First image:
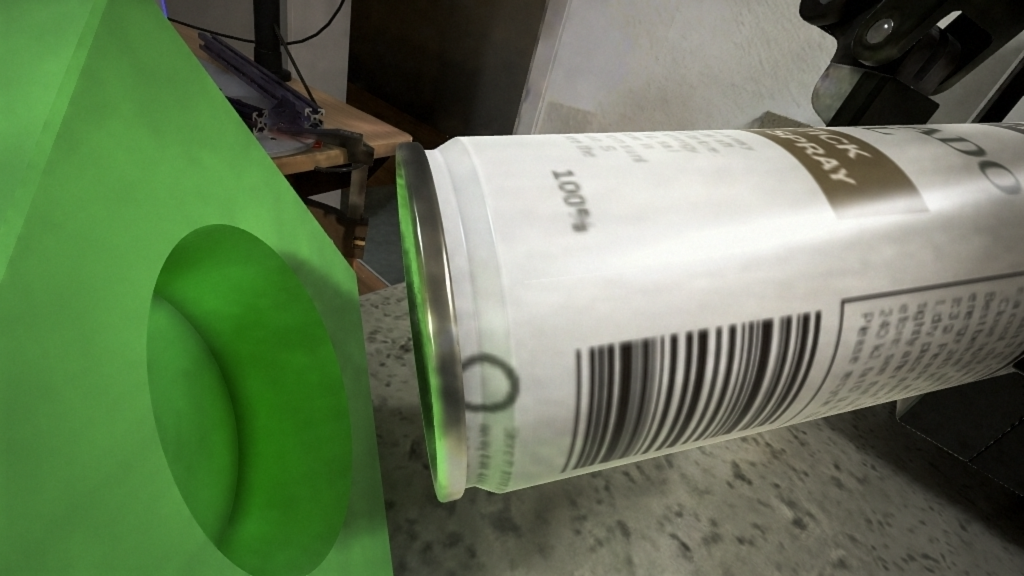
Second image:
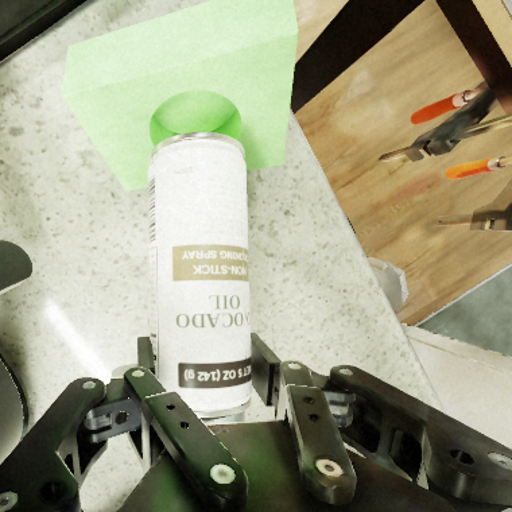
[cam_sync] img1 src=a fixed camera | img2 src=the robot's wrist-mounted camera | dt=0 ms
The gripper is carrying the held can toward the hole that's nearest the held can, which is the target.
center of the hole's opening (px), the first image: (282, 388)
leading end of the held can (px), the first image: (414, 320)
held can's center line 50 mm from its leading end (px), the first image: (698, 284)
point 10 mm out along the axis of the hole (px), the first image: (345, 369)
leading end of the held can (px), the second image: (195, 157)
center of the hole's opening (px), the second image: (194, 132)
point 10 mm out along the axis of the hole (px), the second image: (195, 146)
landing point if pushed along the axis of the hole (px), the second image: (195, 123)
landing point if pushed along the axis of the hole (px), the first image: (260, 366)

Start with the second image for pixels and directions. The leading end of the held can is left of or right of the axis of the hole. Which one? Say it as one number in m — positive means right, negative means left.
+0.0003

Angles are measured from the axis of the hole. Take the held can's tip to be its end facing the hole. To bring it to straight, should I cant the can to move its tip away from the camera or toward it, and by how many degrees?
Tip away from the camera, 15°

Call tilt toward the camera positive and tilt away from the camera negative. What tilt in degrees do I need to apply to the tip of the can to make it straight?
-15°

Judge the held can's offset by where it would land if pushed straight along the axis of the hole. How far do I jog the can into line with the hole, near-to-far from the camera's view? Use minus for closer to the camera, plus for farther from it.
+6.3 mm
